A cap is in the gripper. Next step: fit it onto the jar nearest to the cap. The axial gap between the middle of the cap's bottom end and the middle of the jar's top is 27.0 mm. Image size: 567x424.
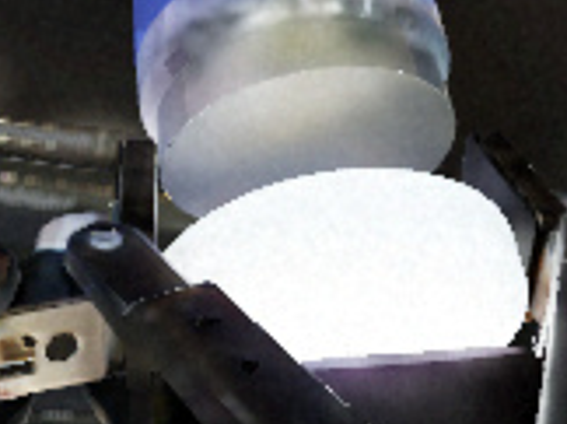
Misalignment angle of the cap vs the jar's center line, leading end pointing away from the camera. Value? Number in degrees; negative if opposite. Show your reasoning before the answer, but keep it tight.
If it were straight, the cap would be seen about 69° from end-on
It's seen about 57° from end-on
Its tail end leans 69 - 57 = 12° closer to the camera, so its leading end points farther from the camera
So: 12

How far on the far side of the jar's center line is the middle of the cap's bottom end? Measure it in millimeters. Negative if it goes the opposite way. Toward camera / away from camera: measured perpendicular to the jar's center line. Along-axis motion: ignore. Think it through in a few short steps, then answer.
Leading end at [333, 292], jar at [311, 162]
Gap along the axis ≈ 27.0 mm
Pushed straight on, it lands at [308, 163]
Its miss has a component of 0.4 px farther from the camera
Scale that way ≈ 2.62 px/mm
Offset = 0.4 / 2.62 = 0.2 mm
So: 0.2

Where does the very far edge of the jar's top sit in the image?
[324, 228]

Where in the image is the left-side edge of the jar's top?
[163, 192]

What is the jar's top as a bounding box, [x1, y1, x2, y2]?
[160, 68, 456, 233]

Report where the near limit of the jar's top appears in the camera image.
[293, 74]

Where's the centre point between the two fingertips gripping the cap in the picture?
[308, 170]

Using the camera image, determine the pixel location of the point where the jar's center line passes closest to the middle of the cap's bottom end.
[336, 291]
